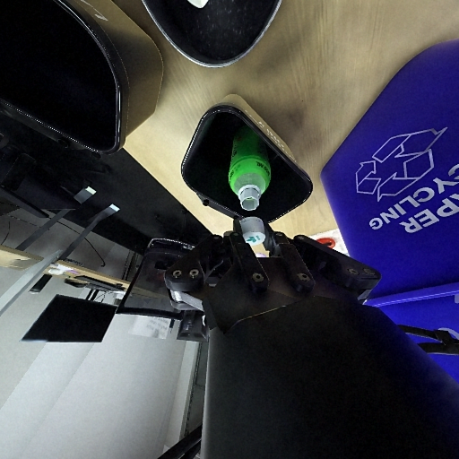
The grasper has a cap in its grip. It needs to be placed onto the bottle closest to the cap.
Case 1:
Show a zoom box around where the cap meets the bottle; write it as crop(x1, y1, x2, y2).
crop(180, 160, 280, 260)
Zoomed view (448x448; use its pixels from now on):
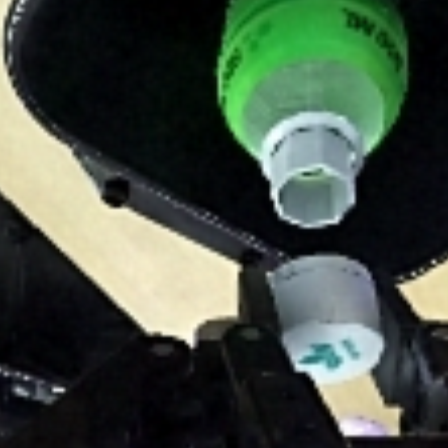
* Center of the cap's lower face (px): [315, 290]
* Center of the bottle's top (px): [313, 198]
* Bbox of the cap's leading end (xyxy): [260, 253, 372, 322]
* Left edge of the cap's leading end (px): [260, 296]
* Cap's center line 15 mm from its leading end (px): [322, 336]
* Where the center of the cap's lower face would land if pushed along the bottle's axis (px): [314, 211]
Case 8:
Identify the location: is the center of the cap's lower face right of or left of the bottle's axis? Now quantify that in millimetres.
0.2 mm right
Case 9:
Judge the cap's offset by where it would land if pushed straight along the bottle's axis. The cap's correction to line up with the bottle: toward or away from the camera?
Toward
